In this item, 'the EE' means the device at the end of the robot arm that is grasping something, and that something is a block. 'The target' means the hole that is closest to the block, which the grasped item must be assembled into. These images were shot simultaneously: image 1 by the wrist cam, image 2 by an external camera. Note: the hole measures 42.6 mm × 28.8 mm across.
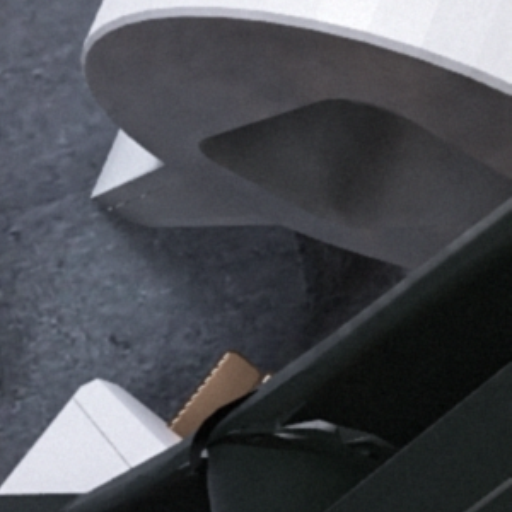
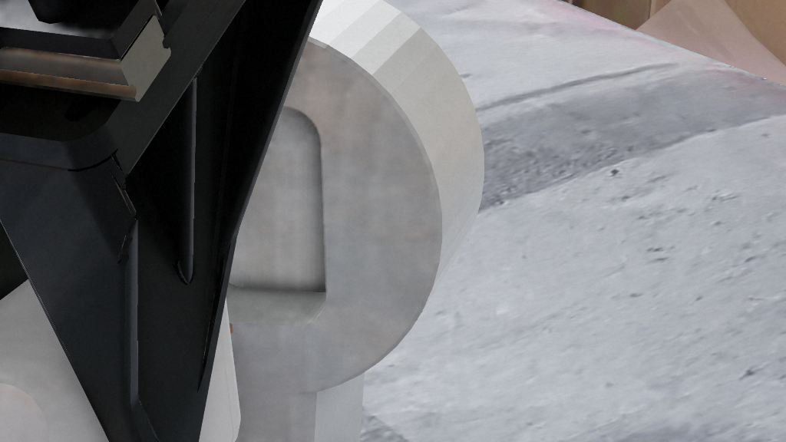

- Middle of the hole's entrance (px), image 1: (348, 174)
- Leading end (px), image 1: (267, 370)
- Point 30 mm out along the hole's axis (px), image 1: (259, 397)
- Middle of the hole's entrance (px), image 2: (248, 215)
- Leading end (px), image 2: (217, 291)
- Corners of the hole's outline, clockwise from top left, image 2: (167, 100), (319, 107), (327, 328), (180, 318)
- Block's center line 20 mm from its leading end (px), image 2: (153, 347)
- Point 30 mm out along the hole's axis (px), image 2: (194, 270)
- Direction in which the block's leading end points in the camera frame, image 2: [0.46, -0.43, 0.78]
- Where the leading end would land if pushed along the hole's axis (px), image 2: (262, 243)
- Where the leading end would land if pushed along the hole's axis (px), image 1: (340, 187)
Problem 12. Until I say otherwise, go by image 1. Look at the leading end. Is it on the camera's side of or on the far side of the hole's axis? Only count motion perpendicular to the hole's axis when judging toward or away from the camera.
Far side
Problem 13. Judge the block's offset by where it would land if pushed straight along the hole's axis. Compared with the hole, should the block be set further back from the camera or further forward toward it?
Further forward
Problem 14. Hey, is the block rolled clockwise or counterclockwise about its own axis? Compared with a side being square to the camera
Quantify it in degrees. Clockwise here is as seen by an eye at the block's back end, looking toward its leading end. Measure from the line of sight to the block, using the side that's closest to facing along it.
Clockwise, 28 deg
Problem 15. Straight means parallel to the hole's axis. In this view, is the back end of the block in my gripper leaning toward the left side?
Yes
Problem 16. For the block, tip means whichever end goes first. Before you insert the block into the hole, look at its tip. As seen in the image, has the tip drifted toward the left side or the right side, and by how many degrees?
The right side, 16 degrees
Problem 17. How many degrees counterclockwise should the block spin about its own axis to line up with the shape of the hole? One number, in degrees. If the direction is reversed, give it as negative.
0
